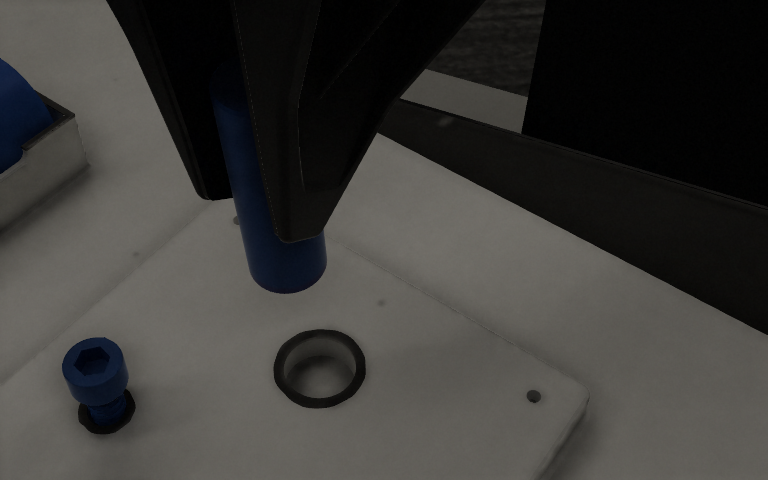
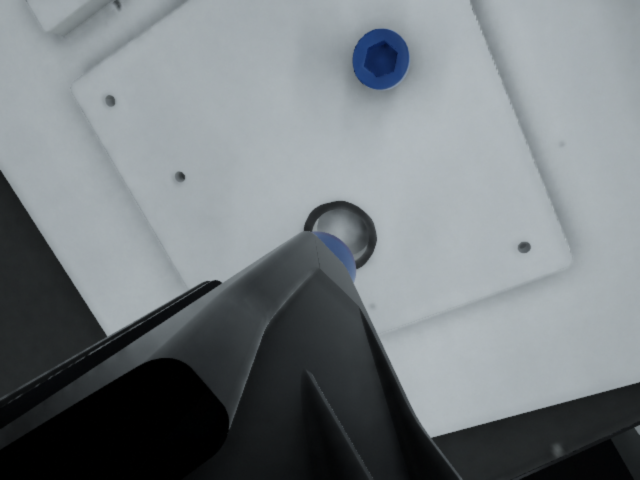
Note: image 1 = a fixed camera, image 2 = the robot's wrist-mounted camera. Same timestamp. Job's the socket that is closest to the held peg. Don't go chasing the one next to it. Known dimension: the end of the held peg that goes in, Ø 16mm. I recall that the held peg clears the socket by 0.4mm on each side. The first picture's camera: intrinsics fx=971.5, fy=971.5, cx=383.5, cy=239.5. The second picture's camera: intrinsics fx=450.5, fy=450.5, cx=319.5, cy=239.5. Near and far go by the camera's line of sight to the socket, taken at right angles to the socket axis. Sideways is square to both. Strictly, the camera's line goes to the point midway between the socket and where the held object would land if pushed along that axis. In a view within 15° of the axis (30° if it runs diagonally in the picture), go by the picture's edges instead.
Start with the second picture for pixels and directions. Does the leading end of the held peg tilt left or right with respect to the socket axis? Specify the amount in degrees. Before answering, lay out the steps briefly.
Leading end at [318, 268]
10 mm back along its center line: [307, 283]
If it were straight, that would be at [308, 286]
The difference has a component of 2.6 px left
At about 5.3 px/mm, that's 2.6 / 5.3 = 0.5 mm
Its back end leans asin(0.5 / 10) = 3° that way, so its leading end points right
Answer: 3° right

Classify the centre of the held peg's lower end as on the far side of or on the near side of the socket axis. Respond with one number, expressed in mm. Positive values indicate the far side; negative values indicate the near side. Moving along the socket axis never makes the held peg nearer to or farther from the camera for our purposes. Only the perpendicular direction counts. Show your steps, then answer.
The second picture: leading end at [318, 268], socket at [339, 237]
The first picture: leading end at [288, 262], socket at [319, 366]
Let g be the gap along the axis, d the offset away from the second picture's camera, and s the offset to the right in the second picture
s ≈ -0.8 mm
In the second picture it looks 7.8 mm out along the axis: 0.33 g + 0.94 d + 0.01 s = 7.8
In the first picture it looks 21.3 mm out along the axis: 0.54 g - 0.06 d + 0.84 s = 21.3
Solving: g = 40.0 mm, d = -5.8 mm
Answer: -5.8
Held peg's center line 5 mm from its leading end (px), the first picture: [285, 248]
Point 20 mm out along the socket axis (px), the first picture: [318, 317]
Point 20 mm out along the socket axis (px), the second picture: [327, 259]
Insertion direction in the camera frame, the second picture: [0.20, -0.29, 0.93]
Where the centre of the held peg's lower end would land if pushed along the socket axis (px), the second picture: [346, 219]
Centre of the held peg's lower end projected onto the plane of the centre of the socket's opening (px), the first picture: [295, 369]
